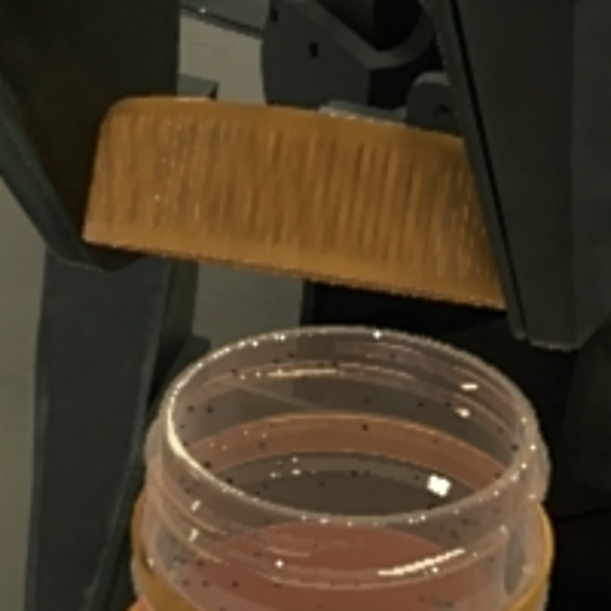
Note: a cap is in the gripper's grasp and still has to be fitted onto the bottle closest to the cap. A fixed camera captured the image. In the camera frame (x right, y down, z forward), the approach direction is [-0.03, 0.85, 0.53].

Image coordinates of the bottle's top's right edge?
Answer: (540, 426)
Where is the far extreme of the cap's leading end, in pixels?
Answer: (306, 278)
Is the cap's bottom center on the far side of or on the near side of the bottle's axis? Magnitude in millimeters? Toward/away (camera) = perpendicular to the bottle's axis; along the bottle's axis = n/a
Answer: far side, 0.9 mm
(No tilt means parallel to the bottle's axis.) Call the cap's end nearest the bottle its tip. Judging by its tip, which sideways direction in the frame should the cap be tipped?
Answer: Right
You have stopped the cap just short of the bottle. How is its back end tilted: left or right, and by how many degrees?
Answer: Right, 6°
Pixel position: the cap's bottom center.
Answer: (314, 276)
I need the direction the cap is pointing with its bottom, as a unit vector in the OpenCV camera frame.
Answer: [-0.15, 0.99, 0.07]
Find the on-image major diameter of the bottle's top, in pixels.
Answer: 378 px
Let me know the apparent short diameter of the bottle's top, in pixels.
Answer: 198 px
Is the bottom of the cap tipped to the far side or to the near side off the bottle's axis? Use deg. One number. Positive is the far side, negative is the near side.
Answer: -28
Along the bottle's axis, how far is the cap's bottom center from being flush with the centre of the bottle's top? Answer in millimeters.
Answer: 13.5 mm
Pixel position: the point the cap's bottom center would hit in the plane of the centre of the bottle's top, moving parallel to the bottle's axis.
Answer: (308, 408)
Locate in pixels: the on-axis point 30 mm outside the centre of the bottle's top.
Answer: (368, 101)
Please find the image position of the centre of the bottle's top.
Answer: (348, 415)
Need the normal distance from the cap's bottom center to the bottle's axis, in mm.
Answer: 3.8 mm
